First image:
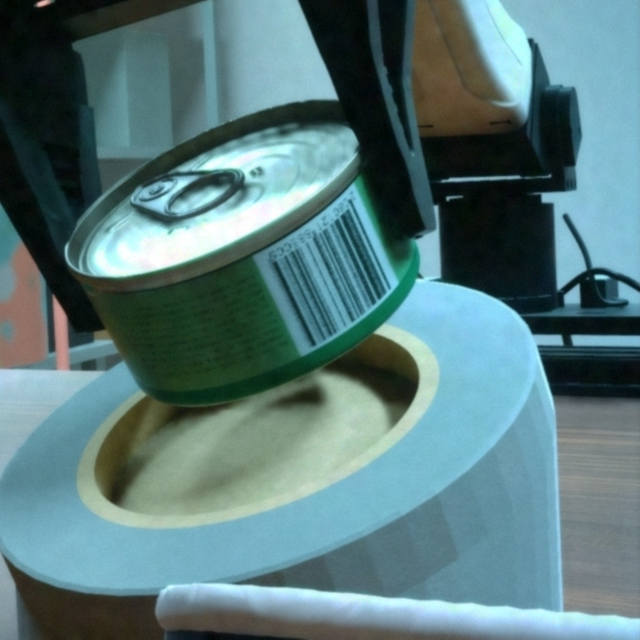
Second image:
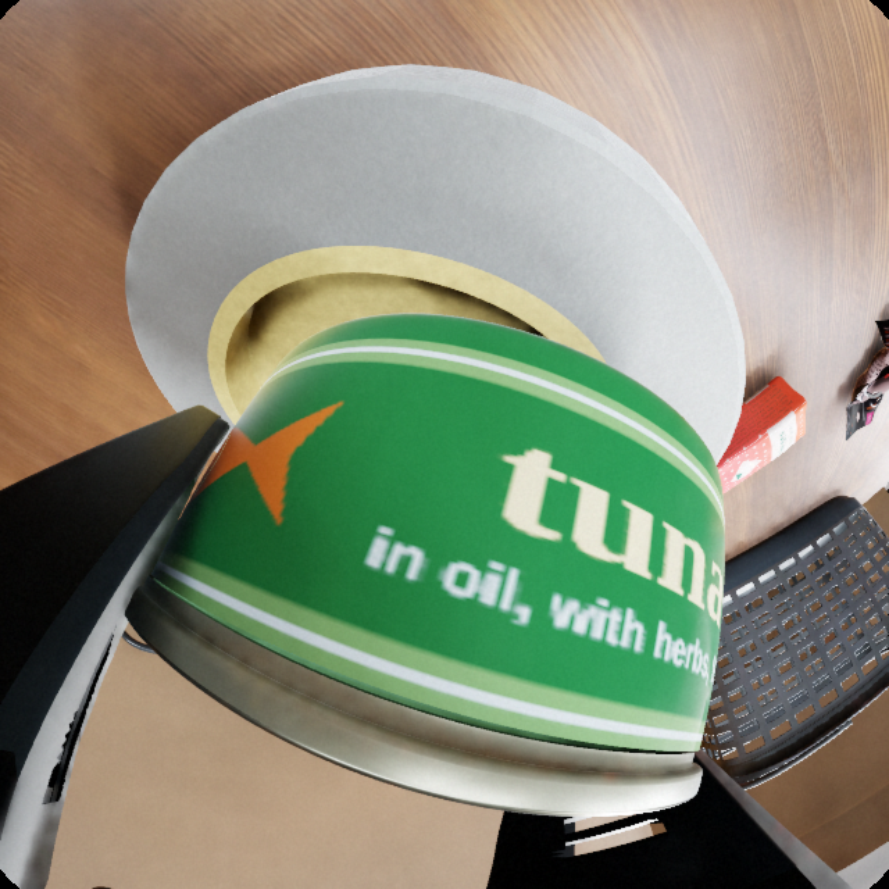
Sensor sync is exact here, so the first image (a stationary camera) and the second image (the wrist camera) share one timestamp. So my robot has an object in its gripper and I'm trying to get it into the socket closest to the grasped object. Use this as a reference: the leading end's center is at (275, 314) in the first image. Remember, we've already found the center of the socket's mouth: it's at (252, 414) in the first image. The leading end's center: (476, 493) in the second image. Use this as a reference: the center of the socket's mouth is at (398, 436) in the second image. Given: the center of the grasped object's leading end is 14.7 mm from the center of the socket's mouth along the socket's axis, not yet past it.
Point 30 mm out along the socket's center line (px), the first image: (208, 299)
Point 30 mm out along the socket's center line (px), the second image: (355, 579)
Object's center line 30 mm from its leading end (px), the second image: (415, 680)
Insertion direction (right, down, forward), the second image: [0.20, -0.81, 0.55]
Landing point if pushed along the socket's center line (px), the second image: (489, 421)
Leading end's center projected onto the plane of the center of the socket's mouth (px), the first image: (294, 368)

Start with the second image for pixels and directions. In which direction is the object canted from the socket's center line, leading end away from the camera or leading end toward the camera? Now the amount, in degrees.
Toward, 1°

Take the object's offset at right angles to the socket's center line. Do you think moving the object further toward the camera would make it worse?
Yes

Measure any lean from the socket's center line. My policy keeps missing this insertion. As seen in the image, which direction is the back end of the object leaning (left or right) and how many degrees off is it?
Left, 6 degrees

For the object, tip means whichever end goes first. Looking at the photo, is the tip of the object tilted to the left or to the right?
To the right.

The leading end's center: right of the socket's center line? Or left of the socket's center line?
Right
